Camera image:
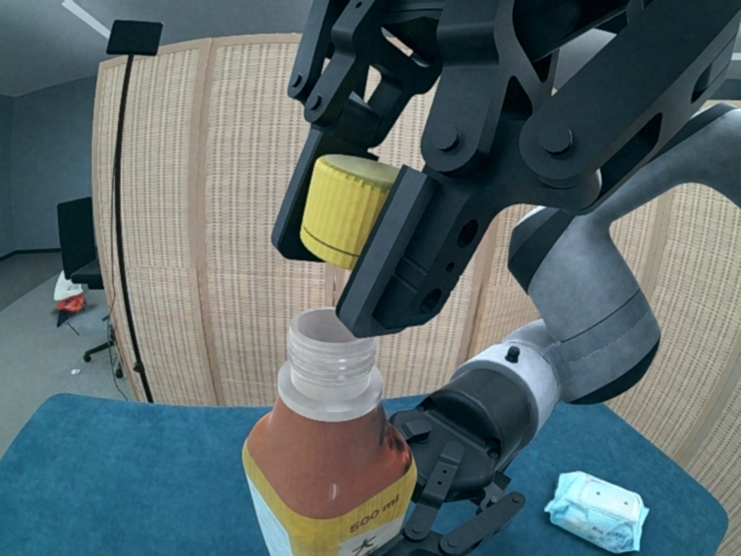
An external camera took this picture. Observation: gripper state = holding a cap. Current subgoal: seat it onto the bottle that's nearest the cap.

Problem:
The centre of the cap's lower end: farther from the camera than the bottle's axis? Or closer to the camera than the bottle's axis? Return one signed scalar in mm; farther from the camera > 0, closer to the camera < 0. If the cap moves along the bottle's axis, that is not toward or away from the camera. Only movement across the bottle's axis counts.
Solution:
1
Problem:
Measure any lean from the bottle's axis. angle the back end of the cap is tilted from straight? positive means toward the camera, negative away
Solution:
+12°
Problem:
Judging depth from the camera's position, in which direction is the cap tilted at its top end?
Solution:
Toward the camera's position
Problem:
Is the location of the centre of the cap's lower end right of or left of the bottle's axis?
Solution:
right
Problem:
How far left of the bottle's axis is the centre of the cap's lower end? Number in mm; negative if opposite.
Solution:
-5
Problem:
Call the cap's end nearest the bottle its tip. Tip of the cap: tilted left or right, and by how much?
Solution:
Left by 9°
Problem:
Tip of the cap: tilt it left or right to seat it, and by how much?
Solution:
Right by 9°
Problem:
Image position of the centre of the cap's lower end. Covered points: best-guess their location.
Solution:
(356, 245)
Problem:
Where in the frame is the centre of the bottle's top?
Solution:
(333, 324)
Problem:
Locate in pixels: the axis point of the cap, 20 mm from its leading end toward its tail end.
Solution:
(376, 174)
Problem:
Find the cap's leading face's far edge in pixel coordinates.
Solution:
(358, 226)
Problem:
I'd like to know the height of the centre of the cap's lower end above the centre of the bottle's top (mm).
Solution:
23 mm
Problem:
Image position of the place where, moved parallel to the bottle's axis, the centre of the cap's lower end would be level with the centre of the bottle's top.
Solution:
(350, 324)
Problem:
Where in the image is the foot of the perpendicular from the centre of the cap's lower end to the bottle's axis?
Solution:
(337, 245)
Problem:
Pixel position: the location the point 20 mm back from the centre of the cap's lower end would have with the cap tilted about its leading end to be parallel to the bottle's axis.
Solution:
(363, 170)
